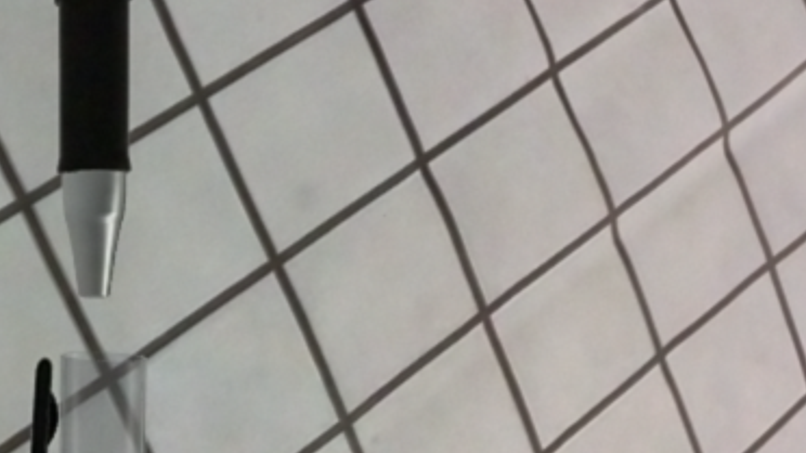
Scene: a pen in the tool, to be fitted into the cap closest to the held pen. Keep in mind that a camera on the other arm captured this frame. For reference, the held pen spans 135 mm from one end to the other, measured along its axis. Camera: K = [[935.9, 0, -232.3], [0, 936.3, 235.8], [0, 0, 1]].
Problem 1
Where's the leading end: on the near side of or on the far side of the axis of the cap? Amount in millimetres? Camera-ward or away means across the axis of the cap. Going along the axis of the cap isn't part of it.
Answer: Unclear from this view: probably between 1 mm to the near side and 10 mm to the far side. I'd look again from closer, or from another side.
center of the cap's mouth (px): (102, 356)
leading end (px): (93, 297)
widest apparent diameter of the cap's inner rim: 80 px
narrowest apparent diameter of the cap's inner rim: 8 px
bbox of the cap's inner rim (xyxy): [63, 351, 143, 361]
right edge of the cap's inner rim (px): (143, 358)
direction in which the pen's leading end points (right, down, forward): [-0.01, 1.00, -0.04]
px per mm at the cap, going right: 8.9
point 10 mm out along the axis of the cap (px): (103, 272)
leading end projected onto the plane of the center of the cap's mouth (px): (93, 353)
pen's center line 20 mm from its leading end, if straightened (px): (95, 134)
